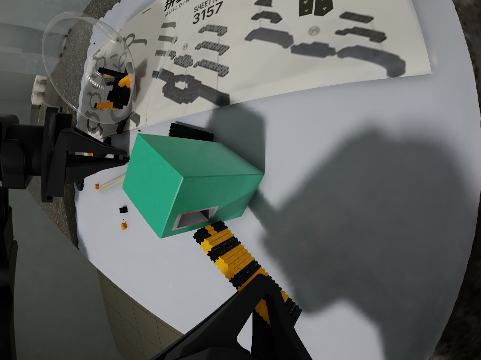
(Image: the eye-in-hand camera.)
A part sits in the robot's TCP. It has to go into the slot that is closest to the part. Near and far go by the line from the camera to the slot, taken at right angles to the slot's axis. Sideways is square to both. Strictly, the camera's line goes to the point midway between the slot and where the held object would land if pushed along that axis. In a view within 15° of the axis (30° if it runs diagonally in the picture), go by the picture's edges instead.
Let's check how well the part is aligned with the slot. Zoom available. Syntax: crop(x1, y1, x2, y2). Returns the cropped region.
crop(140, 180, 270, 310)
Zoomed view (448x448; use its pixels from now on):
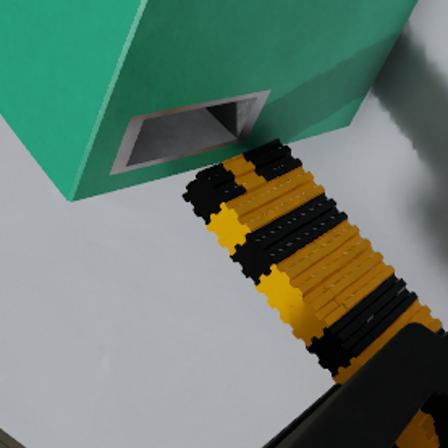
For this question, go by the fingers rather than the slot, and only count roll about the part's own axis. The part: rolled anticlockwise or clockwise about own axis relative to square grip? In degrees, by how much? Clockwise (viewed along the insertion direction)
Clockwise, 2 deg
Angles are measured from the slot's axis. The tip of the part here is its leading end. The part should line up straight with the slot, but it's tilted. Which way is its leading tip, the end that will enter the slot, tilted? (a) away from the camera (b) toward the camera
b
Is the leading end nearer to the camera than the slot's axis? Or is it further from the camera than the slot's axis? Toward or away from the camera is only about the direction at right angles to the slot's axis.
Further
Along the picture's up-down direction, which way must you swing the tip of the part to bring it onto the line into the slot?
Downward
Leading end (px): (231, 164)
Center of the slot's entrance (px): (194, 130)
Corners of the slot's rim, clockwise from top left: (144, 119), (257, 96), (237, 139), (124, 167)
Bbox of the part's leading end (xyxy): [178, 137, 278, 193]
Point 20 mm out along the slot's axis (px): (278, 212)
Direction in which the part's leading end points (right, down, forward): [-0.65, -0.71, 0.28]
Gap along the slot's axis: 2.3 mm
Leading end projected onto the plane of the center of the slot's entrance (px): (222, 155)
